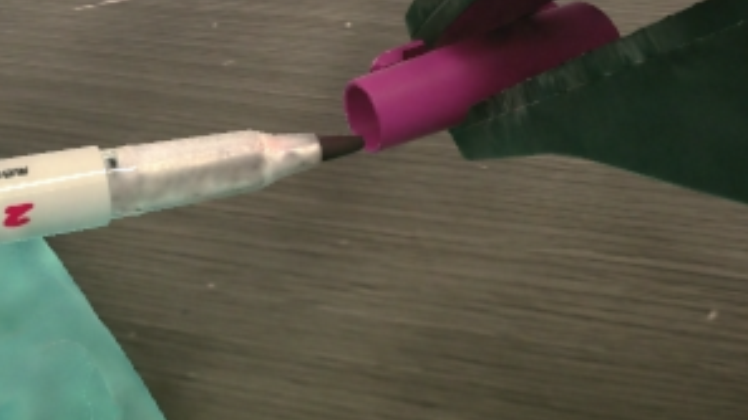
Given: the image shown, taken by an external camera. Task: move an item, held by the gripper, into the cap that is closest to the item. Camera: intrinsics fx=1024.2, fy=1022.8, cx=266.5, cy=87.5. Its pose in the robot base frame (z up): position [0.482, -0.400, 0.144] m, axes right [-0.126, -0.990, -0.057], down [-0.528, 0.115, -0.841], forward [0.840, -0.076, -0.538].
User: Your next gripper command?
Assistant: Tilt the item's back end 9 deg toward the bottom of the picture, pivoting on its leading end. Move the item 3.3 mm toward the top of the picture. Then guide it straight in.

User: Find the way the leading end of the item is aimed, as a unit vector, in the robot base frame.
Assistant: [0.24, -0.96, -0.13]

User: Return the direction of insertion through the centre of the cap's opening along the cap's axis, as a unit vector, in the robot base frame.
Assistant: [0.33, -0.94, 0.01]

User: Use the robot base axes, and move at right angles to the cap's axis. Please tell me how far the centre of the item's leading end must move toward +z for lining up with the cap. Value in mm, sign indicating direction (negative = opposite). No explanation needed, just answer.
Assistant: 1.6

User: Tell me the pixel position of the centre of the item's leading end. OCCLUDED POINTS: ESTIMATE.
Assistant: (364, 141)

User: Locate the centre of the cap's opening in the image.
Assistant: (361, 117)

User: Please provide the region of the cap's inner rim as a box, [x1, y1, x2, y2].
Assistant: [345, 86, 378, 148]

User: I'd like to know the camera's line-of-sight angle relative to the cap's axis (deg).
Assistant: 66 deg

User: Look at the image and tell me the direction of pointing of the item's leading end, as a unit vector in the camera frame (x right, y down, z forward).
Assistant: [0.93, -0.13, 0.34]

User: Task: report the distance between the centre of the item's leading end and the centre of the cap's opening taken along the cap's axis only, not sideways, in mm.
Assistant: 1.5 mm

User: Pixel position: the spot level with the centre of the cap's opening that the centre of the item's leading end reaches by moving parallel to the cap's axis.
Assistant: (373, 138)
